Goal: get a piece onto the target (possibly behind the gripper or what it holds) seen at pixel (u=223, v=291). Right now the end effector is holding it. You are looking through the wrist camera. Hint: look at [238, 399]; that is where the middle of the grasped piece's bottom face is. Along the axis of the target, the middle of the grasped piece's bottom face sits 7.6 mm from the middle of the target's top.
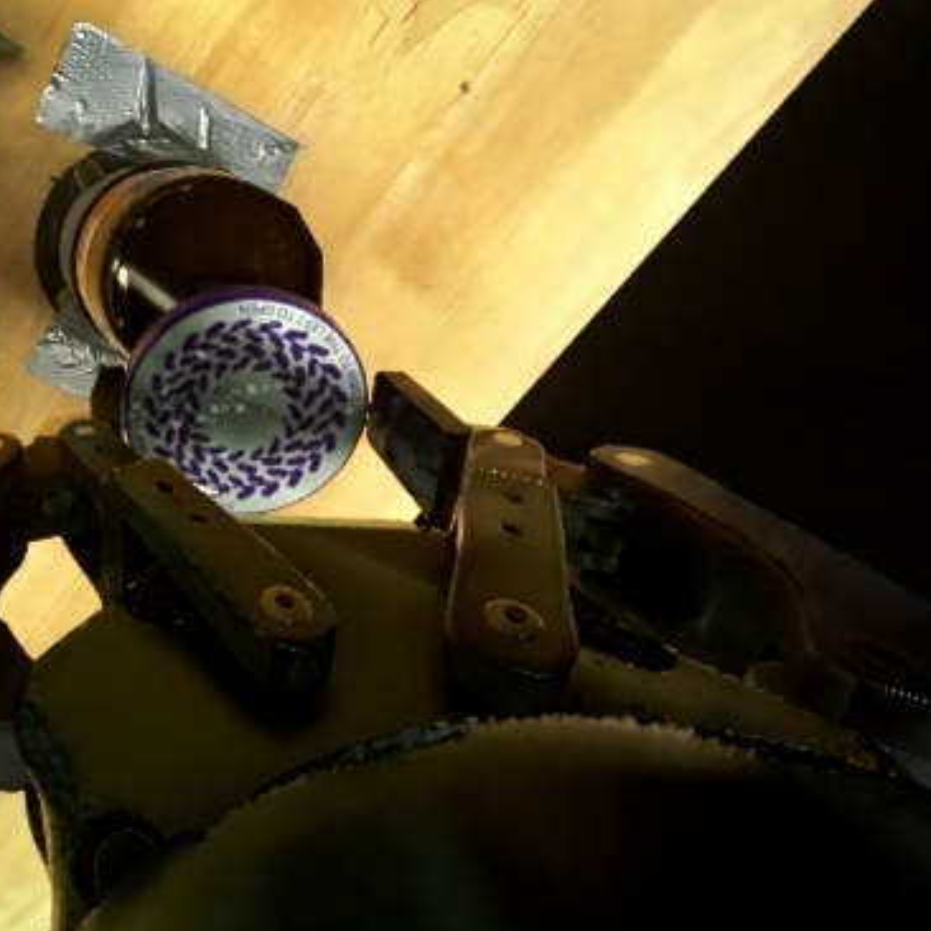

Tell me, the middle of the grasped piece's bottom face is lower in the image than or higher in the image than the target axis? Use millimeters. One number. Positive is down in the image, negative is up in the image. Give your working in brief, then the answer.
Leading end at [238, 399], target at [223, 291]
Gap along the axis ≈ 7.6 mm
Pushed straight on, it lands at [229, 390]
Its miss has a component of 99.9 px down in the image
Scale that way ≈ 3.35 px/mm
Offset = 99.9 / 3.35 = 29.8 mm
=> 29.8
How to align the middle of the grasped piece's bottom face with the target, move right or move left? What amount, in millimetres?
3.7 mm left
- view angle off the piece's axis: 26°
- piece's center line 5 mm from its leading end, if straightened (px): [244, 405]
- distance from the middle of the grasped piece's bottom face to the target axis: 30.1 mm
